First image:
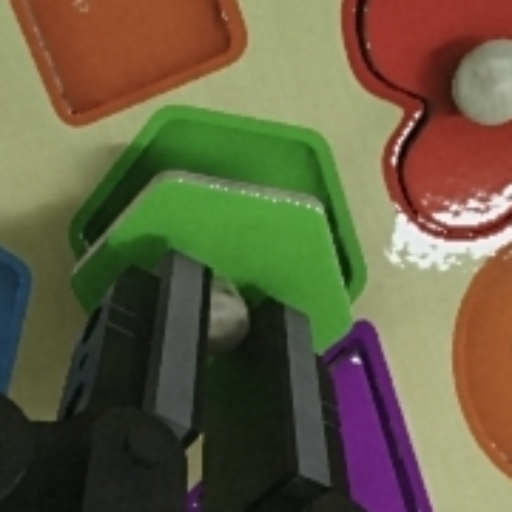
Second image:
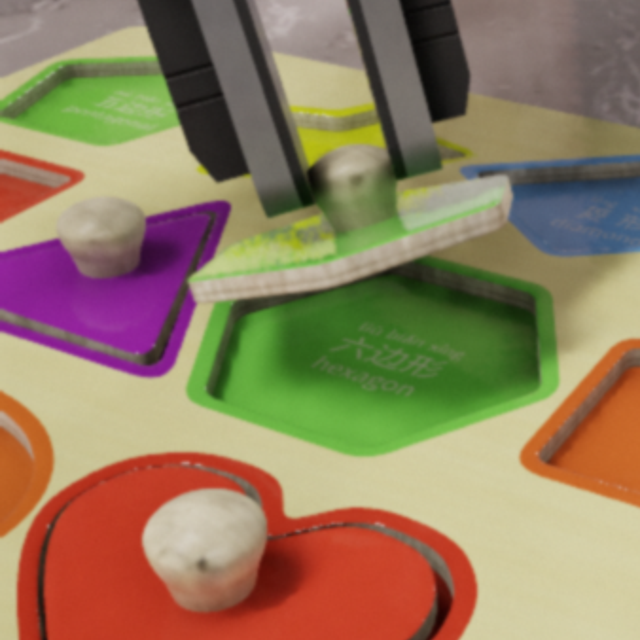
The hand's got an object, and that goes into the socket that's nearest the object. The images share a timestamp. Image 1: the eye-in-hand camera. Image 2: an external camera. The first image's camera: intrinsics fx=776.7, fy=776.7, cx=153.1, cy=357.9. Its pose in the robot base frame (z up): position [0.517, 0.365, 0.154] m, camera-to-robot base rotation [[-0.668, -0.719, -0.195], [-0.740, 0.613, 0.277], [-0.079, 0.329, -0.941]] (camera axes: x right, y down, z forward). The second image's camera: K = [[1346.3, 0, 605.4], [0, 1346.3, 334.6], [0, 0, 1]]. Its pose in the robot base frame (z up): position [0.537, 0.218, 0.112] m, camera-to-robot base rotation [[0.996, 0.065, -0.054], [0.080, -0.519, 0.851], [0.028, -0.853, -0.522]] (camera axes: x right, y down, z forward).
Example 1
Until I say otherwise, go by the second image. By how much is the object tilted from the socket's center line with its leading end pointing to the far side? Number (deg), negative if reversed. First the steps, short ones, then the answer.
If it were straight, the object would be seen about 62° from end-on
It's seen about 81° from end-on
Its back end leans 81 - 62 = 19° to the far side, so its leading end points to the near side
So: -19
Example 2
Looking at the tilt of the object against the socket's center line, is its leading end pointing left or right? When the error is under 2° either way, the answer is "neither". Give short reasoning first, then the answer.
Leading end at [362, 247]
10 mm back along its center line: [342, 181]
If it were straight, that would be at [358, 184]
The difference has a component of 15.4 px left
At about 7.16 px/mm, that's 15.4 / 7.16 = 2.2 mm
Its back end leans asin(2.2 / 10) = 13° that way, so its leading end points right
So: right
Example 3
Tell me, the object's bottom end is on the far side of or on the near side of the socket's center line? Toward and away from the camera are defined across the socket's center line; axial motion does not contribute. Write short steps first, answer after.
Leading end at [362, 247], socket at [380, 339]
Gap along the axis ≈ 13.8 mm
Pushed straight in, it lands at [369, 329]
Its miss has a component of 11.4 px to the far side
Scale that way ≈ 3.47 px/mm
Offset = 11.4 / 3.47 = 3.3 mm
So: far side
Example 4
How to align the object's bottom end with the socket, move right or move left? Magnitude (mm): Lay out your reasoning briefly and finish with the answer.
Leading end at [362, 247], socket at [380, 339]
Gap along the axis ≈ 13.8 mm
Pushed straight in, it lands at [369, 329]
Its miss has a component of 10.9 px left
Scale that way ≈ 6.8 px/mm
Offset = 10.9 / 6.8 = 1.6 mm
So: right, 1.6 mm
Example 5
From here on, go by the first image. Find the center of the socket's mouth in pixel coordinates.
[216, 255]
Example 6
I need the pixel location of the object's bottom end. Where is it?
[213, 291]
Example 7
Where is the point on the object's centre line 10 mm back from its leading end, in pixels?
[213, 327]
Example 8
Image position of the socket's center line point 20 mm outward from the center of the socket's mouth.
[216, 280]
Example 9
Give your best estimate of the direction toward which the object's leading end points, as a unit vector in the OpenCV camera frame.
[0.06, -0.66, 0.75]
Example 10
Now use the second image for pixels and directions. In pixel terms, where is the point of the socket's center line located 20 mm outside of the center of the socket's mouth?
[372, 218]
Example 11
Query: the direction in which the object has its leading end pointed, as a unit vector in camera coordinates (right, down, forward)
[0.24, 0.93, 0.27]
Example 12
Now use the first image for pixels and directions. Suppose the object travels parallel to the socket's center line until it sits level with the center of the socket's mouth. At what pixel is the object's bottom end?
[214, 274]
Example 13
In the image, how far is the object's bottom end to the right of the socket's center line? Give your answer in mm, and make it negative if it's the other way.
-0.4
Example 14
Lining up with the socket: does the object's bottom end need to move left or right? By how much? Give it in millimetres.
right, 0.4 mm
